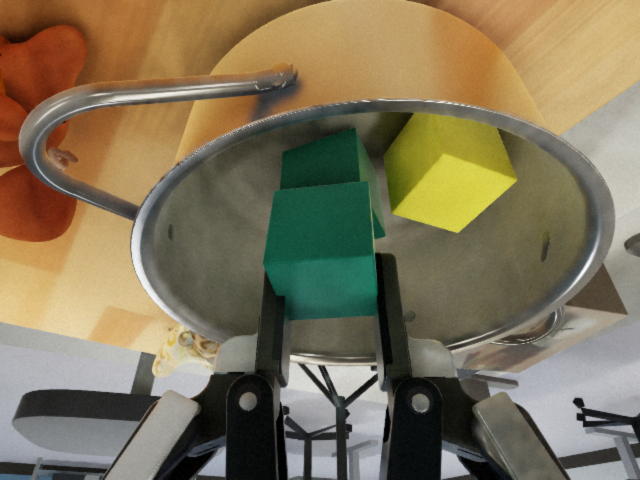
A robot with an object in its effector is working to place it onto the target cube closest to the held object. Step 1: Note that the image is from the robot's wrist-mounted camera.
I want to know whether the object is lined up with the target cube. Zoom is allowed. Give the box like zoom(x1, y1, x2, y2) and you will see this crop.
zoom(220, 110, 470, 360)
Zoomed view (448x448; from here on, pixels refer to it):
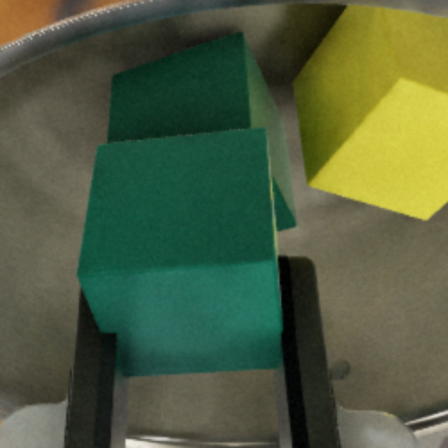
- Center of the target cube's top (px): (204, 204)
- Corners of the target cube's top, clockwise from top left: (101, 179), (251, 134), (298, 228), (166, 261)
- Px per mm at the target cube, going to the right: 5.1
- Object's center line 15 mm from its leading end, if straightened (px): (193, 261)
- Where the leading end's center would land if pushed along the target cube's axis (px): (192, 180)
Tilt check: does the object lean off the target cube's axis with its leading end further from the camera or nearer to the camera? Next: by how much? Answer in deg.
5° further
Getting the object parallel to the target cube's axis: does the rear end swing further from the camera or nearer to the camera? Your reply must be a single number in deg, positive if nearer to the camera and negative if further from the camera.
-5
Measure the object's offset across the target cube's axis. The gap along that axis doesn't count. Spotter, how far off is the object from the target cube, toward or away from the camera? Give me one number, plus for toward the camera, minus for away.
+7.3 mm
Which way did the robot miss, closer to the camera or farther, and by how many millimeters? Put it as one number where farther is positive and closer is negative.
-7.3 mm
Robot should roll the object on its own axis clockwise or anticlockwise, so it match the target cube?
anticlockwise
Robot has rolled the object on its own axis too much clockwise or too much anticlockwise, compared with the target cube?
clockwise
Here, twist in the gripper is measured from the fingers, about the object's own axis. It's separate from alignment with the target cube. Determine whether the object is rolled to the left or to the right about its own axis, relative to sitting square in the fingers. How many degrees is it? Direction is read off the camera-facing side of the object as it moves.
7° left
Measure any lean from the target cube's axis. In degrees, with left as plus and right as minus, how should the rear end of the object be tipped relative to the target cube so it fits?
-2°
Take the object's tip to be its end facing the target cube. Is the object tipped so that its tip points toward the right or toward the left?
Its tip points toward the right.
